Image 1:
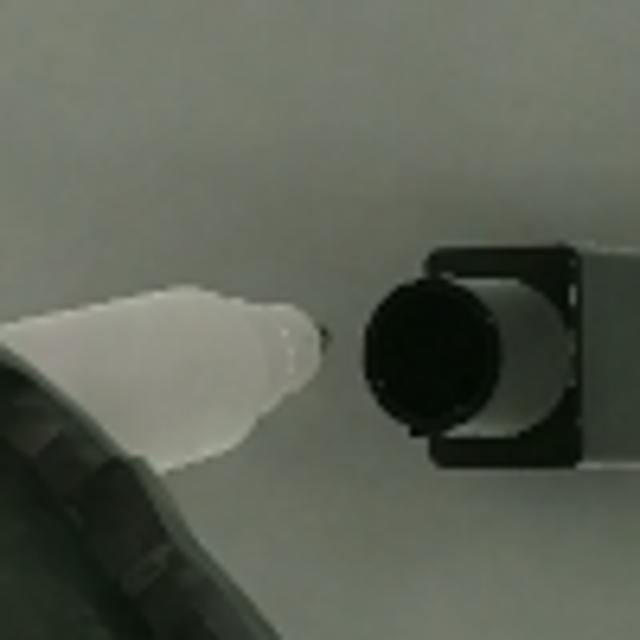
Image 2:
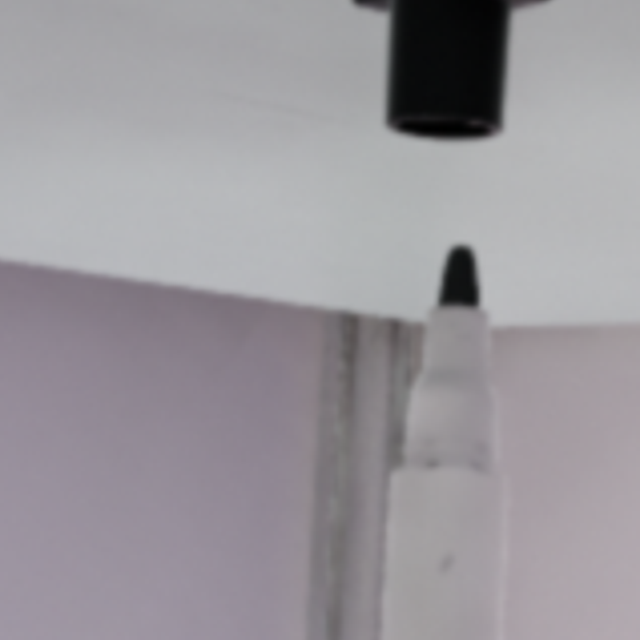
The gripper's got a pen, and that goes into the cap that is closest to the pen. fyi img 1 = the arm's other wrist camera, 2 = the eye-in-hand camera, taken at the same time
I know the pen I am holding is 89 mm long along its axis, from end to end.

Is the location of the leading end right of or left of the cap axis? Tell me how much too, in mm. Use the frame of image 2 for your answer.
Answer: Right, 2 mm

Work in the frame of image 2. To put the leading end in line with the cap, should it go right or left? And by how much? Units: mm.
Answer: Left, 2 mm

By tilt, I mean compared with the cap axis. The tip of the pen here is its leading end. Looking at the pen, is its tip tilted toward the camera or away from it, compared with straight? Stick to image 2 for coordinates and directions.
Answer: away

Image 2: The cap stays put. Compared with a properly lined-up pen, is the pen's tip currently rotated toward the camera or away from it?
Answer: The tip is rotated 8° away from the camera.

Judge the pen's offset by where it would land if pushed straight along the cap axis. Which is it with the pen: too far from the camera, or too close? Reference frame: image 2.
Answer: Too far from the camera, 2 mm.

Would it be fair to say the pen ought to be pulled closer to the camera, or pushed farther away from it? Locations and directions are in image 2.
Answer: pulled
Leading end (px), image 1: x=317, y=338
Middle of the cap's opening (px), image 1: x=430, y=354
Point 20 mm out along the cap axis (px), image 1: x=272, y=350
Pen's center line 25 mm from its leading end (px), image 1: x=138, y=385
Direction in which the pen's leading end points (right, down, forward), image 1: [0.43, 0.01, 0.90]
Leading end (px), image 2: x=461, y=247
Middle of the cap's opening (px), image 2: x=443, y=129
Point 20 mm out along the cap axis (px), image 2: x=430, y=387
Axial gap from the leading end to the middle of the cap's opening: 9 mm
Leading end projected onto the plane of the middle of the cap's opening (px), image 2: x=467, y=136
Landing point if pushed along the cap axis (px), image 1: x=384, y=340

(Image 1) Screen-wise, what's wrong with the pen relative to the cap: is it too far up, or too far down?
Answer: It's too far up on the screen.

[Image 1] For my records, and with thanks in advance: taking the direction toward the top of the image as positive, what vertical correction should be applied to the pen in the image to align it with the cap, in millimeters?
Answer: -1 mm
